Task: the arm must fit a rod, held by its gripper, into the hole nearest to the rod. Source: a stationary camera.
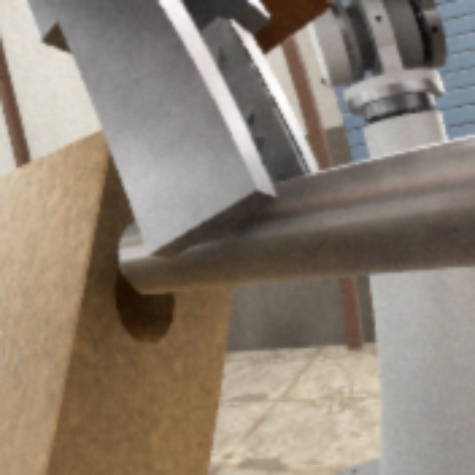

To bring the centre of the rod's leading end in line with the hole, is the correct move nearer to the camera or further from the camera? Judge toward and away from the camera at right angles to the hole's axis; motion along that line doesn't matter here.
further
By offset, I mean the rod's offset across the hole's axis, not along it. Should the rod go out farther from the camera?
Yes
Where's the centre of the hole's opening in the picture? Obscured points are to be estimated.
(146, 297)
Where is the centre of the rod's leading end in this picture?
(136, 259)
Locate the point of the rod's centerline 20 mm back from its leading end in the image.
(252, 237)
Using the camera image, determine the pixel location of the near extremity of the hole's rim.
(115, 303)
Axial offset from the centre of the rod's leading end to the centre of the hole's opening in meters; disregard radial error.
0.0021 m
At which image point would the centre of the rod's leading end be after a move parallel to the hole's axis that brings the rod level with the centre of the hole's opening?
(126, 261)
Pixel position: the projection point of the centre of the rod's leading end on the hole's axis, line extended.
(157, 295)
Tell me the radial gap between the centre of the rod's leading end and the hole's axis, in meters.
0.0071
